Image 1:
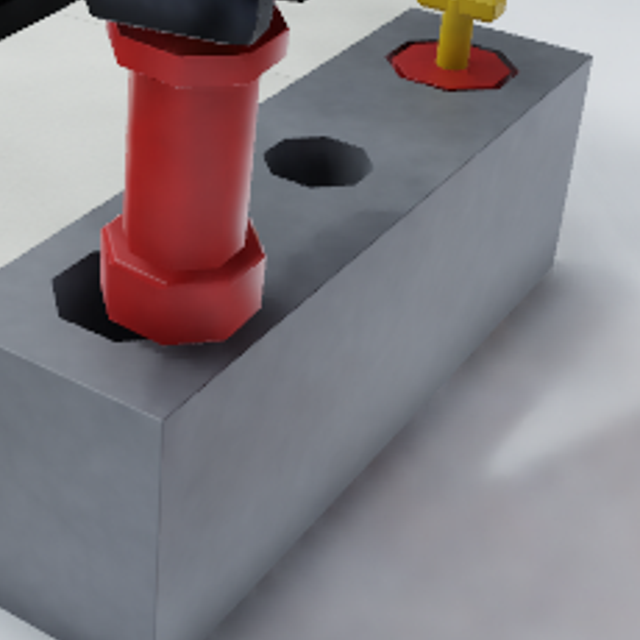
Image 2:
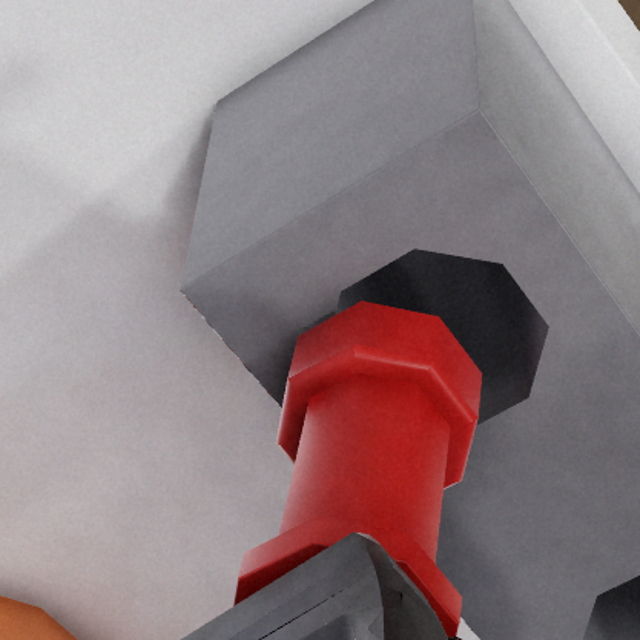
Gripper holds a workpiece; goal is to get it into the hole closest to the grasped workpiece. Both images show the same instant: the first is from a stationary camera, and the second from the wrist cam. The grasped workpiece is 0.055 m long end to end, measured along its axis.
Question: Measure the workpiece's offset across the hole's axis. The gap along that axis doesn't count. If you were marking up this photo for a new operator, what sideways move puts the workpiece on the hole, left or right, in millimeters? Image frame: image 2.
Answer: Right, 5.4 mm

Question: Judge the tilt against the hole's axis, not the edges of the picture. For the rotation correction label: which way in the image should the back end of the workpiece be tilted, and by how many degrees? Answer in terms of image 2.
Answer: Right, 5°

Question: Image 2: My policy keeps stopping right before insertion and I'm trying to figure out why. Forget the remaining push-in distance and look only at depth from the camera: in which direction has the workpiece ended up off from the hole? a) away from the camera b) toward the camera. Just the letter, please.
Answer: a

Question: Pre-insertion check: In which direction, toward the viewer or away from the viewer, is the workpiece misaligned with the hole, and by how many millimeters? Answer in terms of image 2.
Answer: Away from the viewer, 3.5 mm

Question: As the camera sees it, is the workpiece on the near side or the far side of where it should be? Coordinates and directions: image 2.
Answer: the far side
